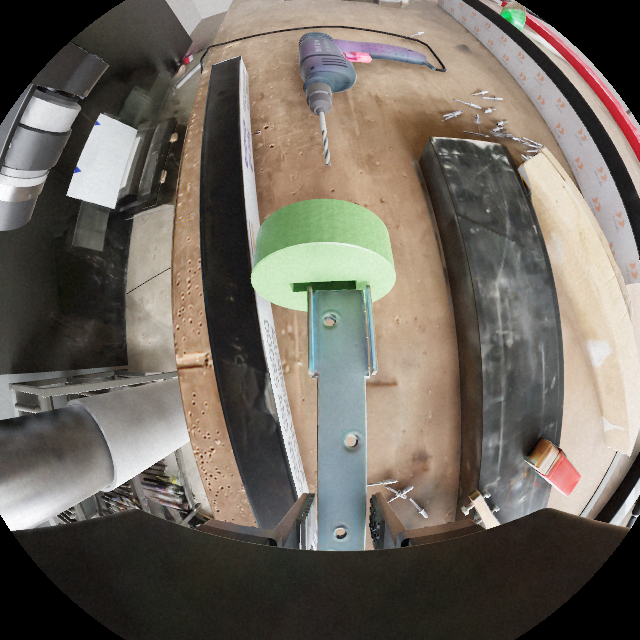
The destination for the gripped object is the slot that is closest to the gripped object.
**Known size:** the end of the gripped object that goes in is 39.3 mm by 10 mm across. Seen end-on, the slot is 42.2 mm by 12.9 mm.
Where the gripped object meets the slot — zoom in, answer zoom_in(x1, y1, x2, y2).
zoom_in(160, 230, 480, 550)
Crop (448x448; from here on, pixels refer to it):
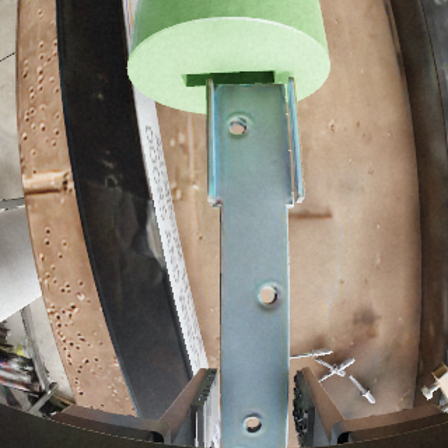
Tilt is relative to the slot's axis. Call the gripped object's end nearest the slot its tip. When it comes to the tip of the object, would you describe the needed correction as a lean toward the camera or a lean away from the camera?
Toward
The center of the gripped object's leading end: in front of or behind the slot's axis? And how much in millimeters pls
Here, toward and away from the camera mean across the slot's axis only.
in front, 1 mm
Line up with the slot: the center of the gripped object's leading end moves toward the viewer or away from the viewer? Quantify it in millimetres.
away, 1 mm
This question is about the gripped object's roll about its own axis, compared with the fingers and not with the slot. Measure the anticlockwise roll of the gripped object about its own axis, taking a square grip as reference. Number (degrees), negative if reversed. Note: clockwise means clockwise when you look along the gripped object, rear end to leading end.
-1
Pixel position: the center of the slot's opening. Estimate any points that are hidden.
[228, 78]
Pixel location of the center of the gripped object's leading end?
[249, 81]
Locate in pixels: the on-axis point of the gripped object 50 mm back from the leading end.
[254, 190]
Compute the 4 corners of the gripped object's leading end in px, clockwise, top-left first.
[205, 77], [293, 74], [291, 85], [208, 88]
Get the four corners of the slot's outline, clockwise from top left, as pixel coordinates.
[180, 74], [275, 70], [274, 83], [185, 87]
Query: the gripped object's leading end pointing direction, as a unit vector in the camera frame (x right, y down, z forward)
[-0.01, -0.91, 0.40]
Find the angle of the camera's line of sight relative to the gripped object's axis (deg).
59 degrees
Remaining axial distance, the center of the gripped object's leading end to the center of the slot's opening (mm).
2 mm
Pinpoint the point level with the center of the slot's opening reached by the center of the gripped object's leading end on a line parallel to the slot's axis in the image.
[249, 77]
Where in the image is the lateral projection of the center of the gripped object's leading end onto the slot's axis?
[228, 82]
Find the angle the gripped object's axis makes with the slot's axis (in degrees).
4 degrees
